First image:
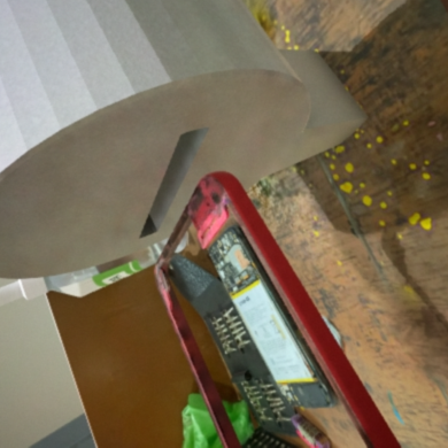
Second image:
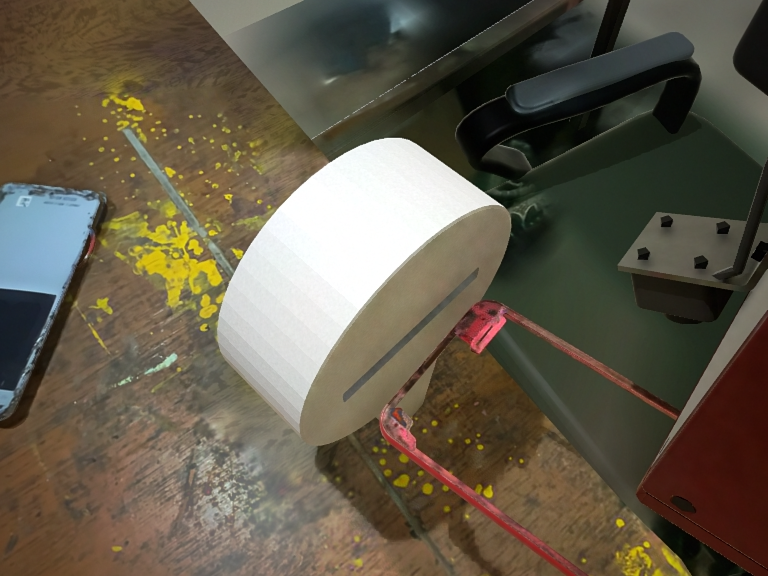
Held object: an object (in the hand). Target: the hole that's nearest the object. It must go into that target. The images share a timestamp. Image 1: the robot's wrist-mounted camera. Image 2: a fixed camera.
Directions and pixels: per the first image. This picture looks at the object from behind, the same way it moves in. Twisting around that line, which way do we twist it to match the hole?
Counterclockwise.

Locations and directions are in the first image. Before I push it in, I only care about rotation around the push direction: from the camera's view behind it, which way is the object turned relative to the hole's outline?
Clockwise

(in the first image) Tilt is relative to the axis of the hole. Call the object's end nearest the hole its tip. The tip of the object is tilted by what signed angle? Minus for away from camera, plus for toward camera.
-7°

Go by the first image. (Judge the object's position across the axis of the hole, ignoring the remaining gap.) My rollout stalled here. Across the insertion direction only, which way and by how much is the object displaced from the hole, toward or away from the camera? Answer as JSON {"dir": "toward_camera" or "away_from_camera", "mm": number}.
{"dir": "away_from_camera", "mm": 3.2}

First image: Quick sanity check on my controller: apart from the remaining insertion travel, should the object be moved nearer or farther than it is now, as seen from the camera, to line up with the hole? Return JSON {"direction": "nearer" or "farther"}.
{"direction": "nearer"}
